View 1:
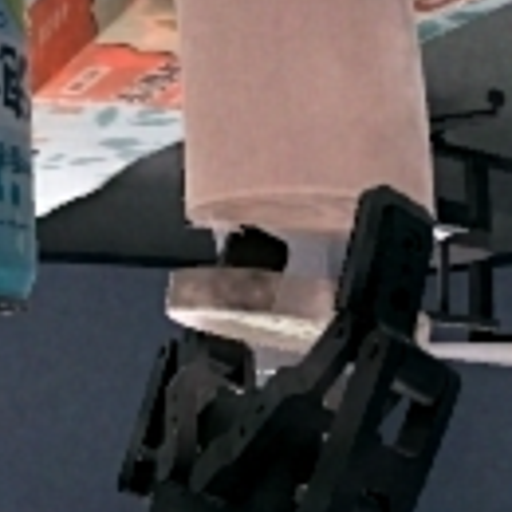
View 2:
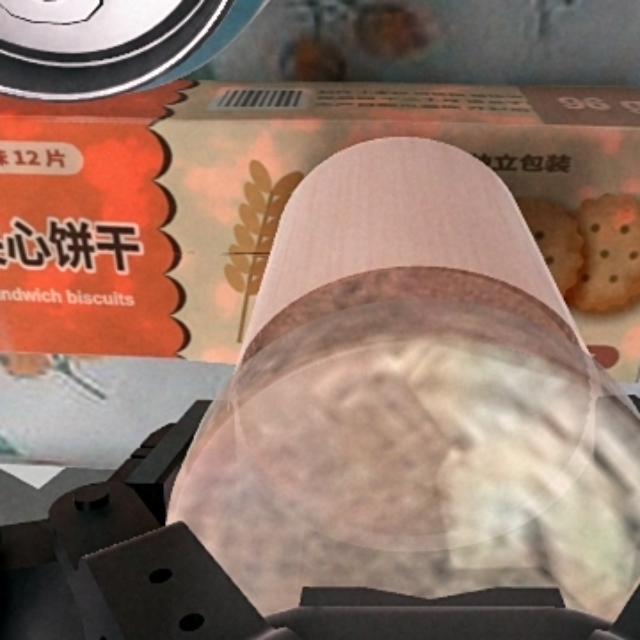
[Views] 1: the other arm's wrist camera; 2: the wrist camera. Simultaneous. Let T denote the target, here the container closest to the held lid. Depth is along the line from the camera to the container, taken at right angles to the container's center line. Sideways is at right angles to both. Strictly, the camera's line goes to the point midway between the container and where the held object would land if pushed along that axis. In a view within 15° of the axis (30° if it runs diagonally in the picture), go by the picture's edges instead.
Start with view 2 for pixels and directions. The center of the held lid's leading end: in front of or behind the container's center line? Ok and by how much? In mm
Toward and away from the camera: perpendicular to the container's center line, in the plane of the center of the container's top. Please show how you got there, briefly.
View 2: leading end at (418, 514), container at (412, 418)
View 1: leading end at (300, 299), container at (310, 211)
Let g be the gap along the axis, d the offset away from view 2's camera, and s the offset to the right in view 2
s ≈ -0.3 mm
In view 2 it looks 15.9 mm out along the axis: 0.69 g + 0.73 d = 15.9
In view 1 it looks 26.8 mm out along the axis: 0.98 g + 0.08 d - 0.16 s = 26.8
Solving: g = 27.7 mm, d = -4.4 mm
Answer: 4.4 mm in front

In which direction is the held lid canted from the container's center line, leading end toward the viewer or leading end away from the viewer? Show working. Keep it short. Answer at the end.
Leading end at (418, 514)
10 mm back along its center line: (422, 561)
If it were straight, that would be at (423, 568)
The difference has a component of 6.3 px toward the viewer
At about 4.22 px/mm, that's 6.3 / 4.22 = 1.5 mm
Its rear end leans asin(1.5 / 10) = 9° that way, so its leading end points away from the viewer
Answer: Away
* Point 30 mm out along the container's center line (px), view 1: (312, 308)
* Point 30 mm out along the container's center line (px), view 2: (422, 543)
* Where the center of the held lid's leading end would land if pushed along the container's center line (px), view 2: (410, 403)
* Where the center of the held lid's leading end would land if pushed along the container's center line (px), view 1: (298, 209)

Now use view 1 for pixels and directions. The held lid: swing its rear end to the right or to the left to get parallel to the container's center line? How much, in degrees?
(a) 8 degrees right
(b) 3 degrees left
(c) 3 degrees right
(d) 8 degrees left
a

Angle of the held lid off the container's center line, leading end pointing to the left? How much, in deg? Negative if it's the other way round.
-8
